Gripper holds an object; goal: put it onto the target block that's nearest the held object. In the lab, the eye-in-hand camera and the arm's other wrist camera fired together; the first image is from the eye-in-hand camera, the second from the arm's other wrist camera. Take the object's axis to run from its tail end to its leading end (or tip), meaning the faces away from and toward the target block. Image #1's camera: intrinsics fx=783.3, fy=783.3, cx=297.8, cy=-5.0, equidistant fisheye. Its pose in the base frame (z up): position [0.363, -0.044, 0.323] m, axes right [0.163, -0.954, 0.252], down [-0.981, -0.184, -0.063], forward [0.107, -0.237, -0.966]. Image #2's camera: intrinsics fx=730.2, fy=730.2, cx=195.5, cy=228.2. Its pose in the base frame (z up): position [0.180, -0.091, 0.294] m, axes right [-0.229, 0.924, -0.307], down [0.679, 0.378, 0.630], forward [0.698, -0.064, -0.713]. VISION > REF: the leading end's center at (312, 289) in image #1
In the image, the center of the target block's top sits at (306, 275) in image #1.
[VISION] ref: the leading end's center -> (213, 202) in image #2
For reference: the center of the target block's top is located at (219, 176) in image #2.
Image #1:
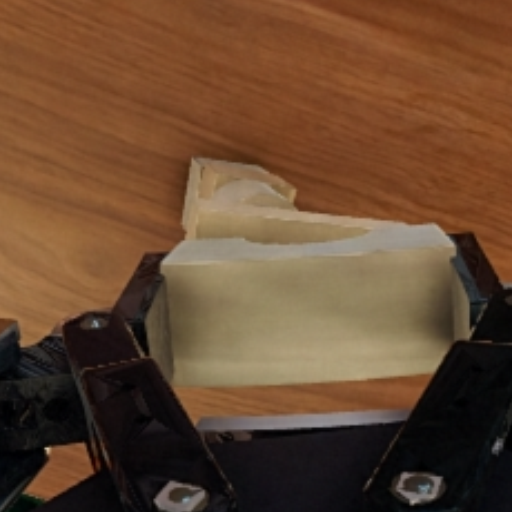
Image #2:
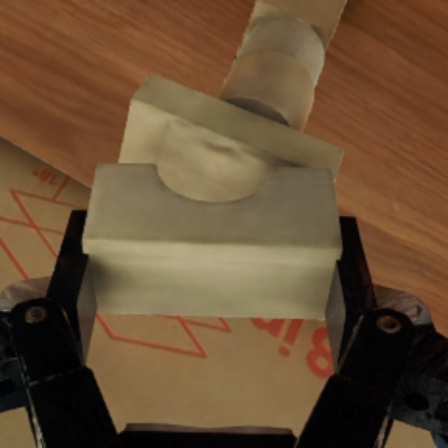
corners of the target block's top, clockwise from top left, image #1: (197, 206), (424, 231), (405, 334), (180, 317)
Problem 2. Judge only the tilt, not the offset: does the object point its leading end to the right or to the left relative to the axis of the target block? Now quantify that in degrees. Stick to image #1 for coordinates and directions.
16 degrees right
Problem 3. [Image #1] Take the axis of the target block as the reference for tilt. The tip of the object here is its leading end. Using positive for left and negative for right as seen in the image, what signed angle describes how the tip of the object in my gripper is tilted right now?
-16°
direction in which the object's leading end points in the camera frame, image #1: [0.02, 0.14, 0.99]
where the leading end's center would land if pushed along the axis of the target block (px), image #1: (300, 276)
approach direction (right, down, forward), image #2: [0.31, -0.63, 0.71]
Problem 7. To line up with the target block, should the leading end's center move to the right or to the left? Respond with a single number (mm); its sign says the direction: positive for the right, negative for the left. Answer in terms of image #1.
1.7
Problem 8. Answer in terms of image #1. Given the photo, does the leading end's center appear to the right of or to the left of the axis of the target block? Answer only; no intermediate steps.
left
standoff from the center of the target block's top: 11.6 mm
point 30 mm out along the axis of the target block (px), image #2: (186, 244)
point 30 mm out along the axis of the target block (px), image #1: (342, 312)
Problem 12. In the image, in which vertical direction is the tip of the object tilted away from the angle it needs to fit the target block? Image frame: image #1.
Down
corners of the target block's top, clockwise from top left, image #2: (130, 96), (337, 179), (302, 250), (114, 174)
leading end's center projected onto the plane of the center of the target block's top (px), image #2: (225, 178)
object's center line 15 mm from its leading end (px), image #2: (212, 243)
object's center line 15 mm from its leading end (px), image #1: (312, 305)
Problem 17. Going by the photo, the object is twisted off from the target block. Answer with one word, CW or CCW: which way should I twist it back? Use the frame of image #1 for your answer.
CW
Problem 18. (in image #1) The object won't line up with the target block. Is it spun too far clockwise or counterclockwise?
It's spun 13° too far counterclockwise.
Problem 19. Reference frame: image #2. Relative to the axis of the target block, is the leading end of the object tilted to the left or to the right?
left
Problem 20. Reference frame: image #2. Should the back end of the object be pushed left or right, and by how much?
Left, 16°
